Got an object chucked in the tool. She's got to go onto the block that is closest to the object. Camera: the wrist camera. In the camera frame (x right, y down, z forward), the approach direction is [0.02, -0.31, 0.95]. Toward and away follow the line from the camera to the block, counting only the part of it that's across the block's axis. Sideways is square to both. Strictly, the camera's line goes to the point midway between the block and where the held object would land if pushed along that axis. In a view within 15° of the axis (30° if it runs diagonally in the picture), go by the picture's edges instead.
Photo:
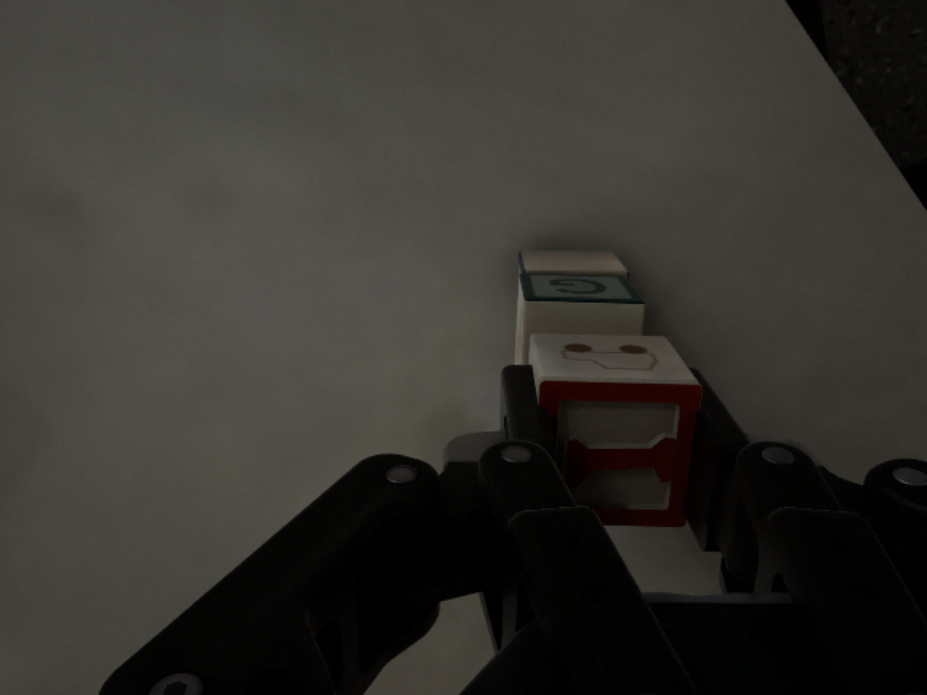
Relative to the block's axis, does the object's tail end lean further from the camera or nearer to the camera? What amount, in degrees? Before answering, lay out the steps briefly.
Leading end at (593, 397)
20 mm back along its center line: (606, 434)
If it were straight, that would be at (606, 433)
The difference has a component of 1.0 px further from the camera
At about 4.55 px/mm, that's 1.0 / 4.55 = 0.2 mm
Its tail end leans asin(0.2 / 20) = 1° that way, so its leading end points nearer to the camera
Answer: 1° further
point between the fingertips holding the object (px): (593, 407)
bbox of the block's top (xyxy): [518, 297, 647, 416]
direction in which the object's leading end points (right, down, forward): [0.02, -0.32, 0.95]
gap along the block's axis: 22.1 mm
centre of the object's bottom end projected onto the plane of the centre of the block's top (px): (581, 364)
